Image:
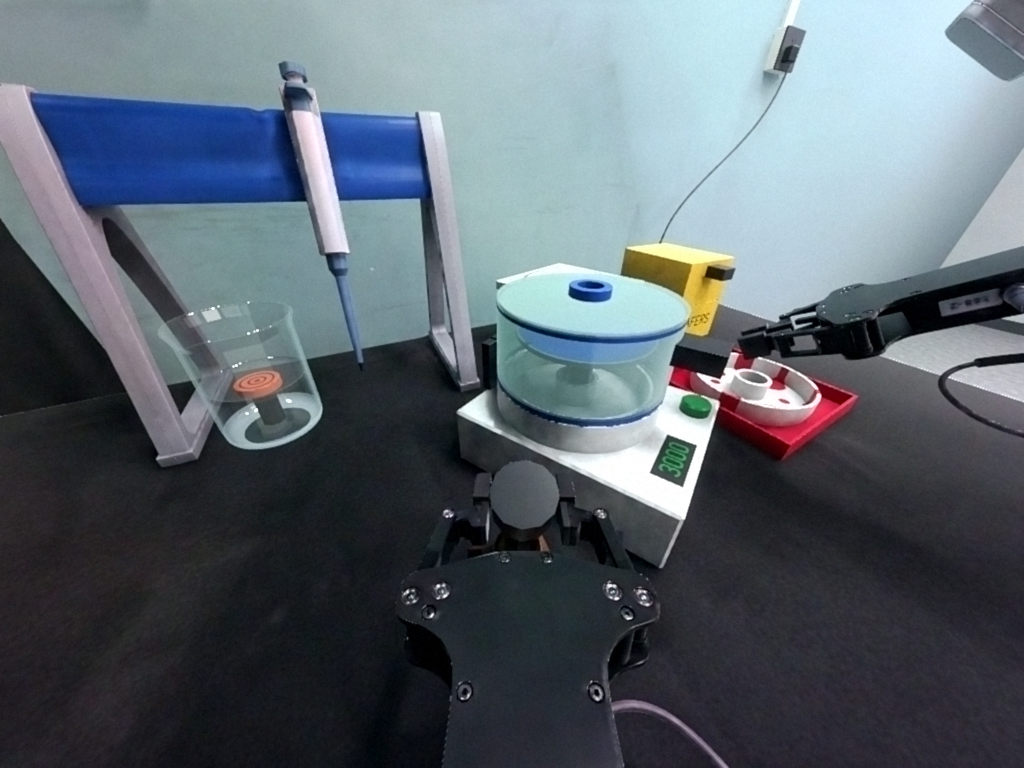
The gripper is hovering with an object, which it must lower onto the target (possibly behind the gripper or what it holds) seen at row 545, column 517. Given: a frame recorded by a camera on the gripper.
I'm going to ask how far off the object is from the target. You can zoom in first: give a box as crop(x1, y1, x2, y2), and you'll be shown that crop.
crop(420, 430, 600, 610)
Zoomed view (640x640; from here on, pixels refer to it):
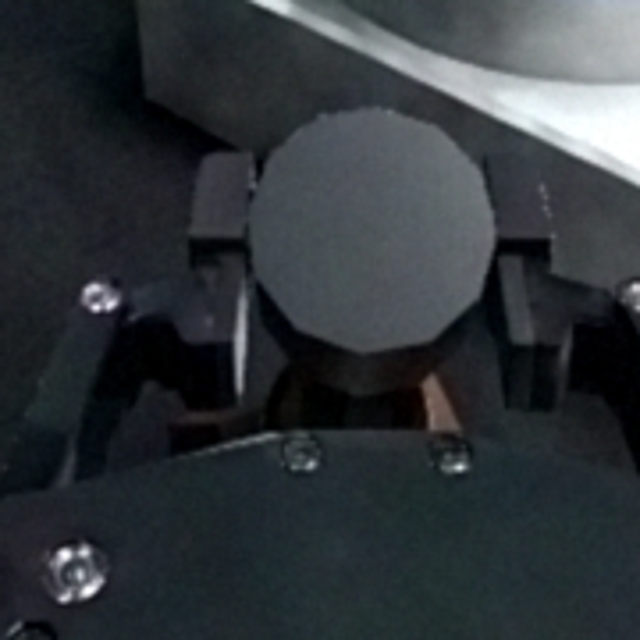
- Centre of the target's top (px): (347, 411)
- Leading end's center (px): (367, 274)
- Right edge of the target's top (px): (432, 416)
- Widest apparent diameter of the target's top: 167 px
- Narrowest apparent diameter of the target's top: 155 px
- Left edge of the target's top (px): (263, 406)
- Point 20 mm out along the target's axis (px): (350, 326)
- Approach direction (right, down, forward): [-0.01, 0.85, 0.53]
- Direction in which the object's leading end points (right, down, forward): [0.00, 0.61, 0.79]

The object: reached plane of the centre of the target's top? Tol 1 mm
No
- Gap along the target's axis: 11.6 mm
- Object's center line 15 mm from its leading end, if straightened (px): (370, 207)
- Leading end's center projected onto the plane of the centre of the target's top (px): (364, 322)

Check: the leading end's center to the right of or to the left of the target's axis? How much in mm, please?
2.1 mm right

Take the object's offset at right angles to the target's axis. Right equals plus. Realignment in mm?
-2.1 mm

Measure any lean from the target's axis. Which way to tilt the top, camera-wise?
Away from the camera.

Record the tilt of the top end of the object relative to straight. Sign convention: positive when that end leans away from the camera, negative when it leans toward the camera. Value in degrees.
-20°

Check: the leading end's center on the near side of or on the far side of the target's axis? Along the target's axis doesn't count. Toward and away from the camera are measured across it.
Far side

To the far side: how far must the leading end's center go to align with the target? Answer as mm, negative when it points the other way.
-15.3
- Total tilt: 20 degrees
